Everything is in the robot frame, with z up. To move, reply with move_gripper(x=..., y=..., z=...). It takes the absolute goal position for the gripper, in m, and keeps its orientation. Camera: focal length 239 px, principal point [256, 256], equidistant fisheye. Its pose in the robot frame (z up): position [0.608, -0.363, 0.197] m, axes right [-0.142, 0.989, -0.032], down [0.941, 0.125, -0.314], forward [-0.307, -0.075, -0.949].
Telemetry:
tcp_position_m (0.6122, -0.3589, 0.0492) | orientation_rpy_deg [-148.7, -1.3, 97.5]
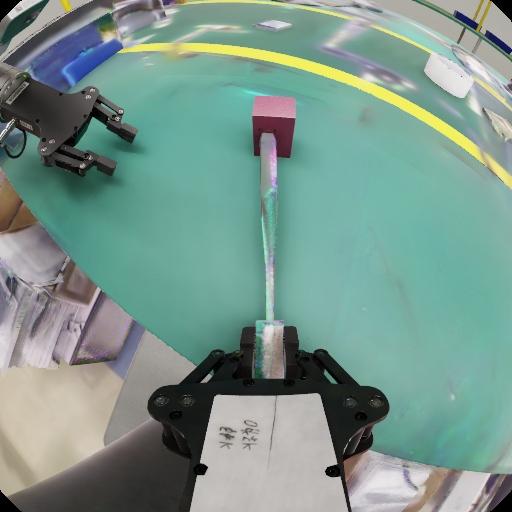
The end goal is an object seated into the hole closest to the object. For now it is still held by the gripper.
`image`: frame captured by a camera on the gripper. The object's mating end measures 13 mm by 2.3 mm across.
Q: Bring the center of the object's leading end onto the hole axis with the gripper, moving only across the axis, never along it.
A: move_gripper(x=0.6122, y=-0.3596, z=0.0513)
